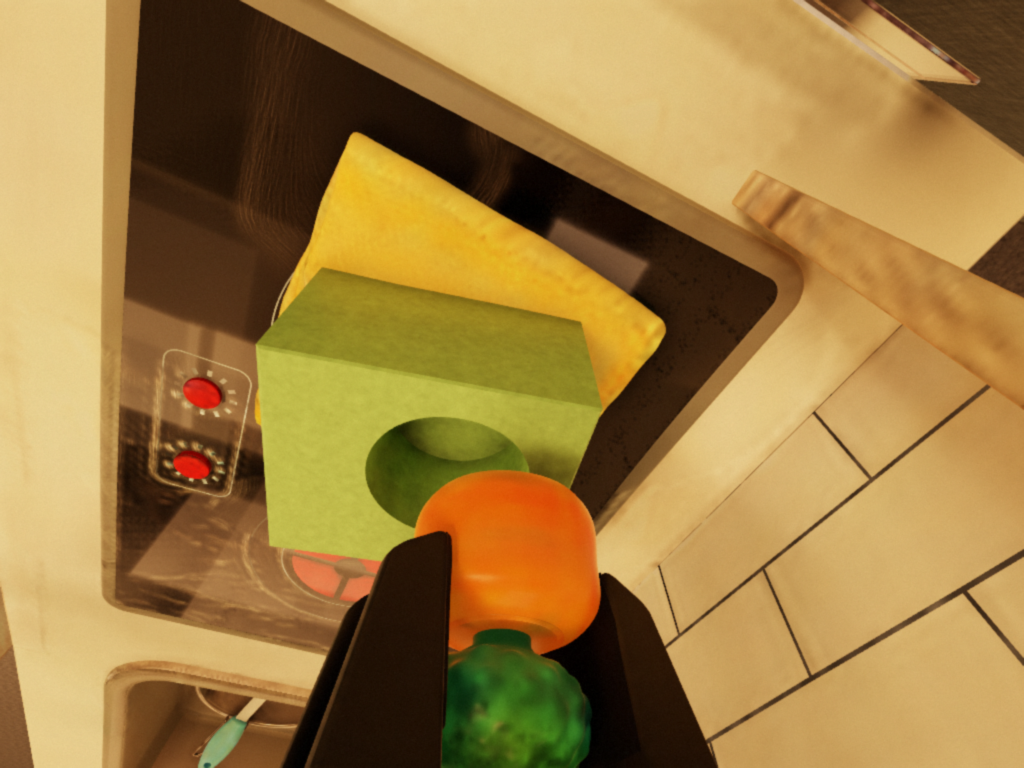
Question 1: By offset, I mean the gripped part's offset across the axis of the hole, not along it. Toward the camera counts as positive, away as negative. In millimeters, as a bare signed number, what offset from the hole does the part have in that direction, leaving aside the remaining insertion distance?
7.2
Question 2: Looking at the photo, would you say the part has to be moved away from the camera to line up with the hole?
Yes
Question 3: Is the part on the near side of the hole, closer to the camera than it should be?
Yes
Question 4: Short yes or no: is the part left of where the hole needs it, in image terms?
No
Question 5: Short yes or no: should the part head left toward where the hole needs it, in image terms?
Yes
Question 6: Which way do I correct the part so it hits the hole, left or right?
left
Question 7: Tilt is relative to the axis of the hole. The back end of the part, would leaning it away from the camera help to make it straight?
No
